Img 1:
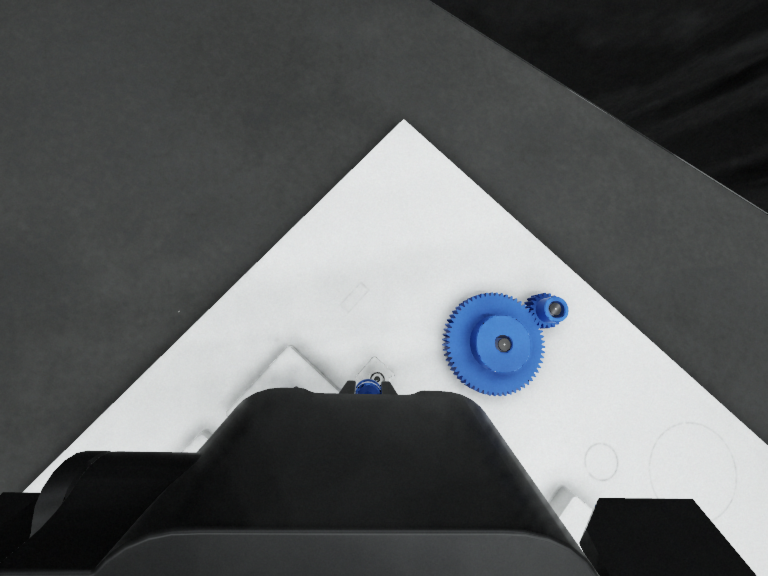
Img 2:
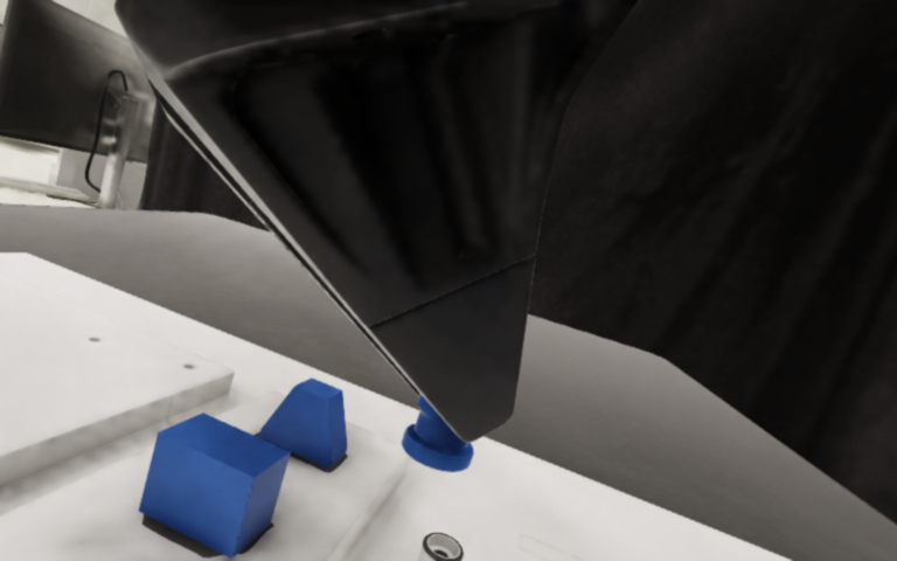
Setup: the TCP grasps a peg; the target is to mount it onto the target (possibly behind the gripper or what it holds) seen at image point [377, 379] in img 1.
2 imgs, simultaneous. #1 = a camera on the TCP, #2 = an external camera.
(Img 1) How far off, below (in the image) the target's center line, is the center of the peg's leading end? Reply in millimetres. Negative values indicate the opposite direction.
+5
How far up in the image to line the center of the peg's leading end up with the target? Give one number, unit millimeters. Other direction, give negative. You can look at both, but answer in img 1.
+5
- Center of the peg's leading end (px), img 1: (368, 392)
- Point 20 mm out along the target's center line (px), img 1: (380, 384)
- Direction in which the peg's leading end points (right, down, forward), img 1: [-0.04, 0.17, 0.99]
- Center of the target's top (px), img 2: (443, 545)
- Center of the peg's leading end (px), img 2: (435, 454)
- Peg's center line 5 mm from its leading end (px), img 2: (442, 430)
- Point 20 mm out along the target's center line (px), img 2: (474, 453)
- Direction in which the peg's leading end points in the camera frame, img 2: [-0.30, 0.95, 0.06]
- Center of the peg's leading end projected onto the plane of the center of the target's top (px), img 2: (411, 526)
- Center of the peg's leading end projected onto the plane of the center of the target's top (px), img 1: (366, 388)
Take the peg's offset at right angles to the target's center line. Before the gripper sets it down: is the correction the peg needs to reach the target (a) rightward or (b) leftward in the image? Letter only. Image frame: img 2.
a
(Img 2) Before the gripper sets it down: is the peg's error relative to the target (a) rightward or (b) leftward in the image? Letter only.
b
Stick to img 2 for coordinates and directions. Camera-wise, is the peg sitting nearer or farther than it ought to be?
farther
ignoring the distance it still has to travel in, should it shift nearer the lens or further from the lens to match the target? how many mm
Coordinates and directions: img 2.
nearer the lens, 2 mm
